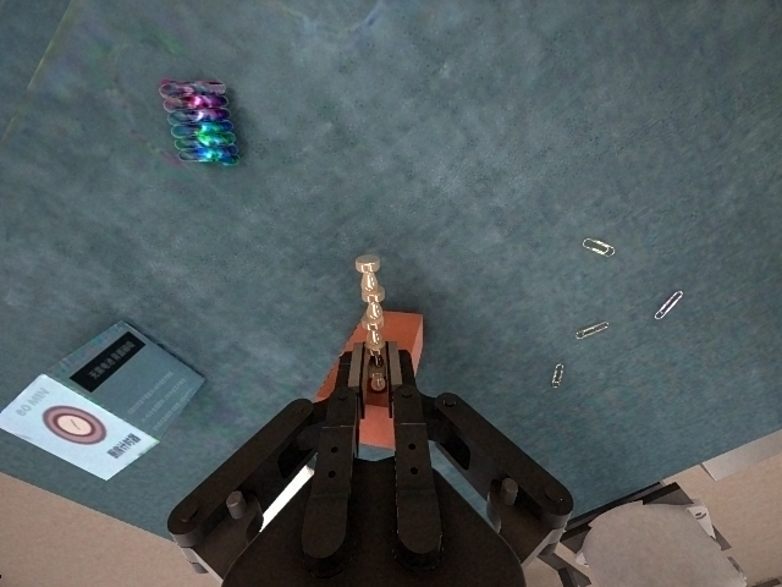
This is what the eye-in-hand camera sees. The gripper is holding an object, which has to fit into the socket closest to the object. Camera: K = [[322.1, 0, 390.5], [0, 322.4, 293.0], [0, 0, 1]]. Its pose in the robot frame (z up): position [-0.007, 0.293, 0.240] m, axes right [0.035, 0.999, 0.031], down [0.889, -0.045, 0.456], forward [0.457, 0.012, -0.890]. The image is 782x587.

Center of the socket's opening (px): (378, 384)
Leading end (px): (378, 387)
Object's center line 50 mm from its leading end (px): (372, 316)
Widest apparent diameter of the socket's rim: 26 px
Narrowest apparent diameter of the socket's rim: 18 px
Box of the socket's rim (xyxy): [365, 375, 391, 393]
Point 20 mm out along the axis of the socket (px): (376, 357)

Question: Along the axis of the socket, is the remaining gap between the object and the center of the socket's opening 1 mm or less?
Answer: Yes
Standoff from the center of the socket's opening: 0.2 mm
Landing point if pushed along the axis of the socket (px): (378, 387)

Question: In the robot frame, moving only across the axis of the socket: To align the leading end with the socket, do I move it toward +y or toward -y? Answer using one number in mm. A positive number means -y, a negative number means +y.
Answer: -0.1

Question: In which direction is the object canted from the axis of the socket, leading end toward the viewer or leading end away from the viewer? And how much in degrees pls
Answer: Away, 2°

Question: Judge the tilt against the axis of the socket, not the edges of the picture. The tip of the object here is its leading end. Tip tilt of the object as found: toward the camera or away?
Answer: As found, the tip is tilted 2° away from the camera.

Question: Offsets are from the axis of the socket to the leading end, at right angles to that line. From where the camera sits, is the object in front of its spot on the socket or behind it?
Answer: in front

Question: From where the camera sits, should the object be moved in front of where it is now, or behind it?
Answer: behind

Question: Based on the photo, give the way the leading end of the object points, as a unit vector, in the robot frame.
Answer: [1.00, 0.01, -0.03]

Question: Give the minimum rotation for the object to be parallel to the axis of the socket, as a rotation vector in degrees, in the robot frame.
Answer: [0, -2, 0]

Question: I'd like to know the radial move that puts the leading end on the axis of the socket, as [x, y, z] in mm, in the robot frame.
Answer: [0.0, 0.1, -2.8]
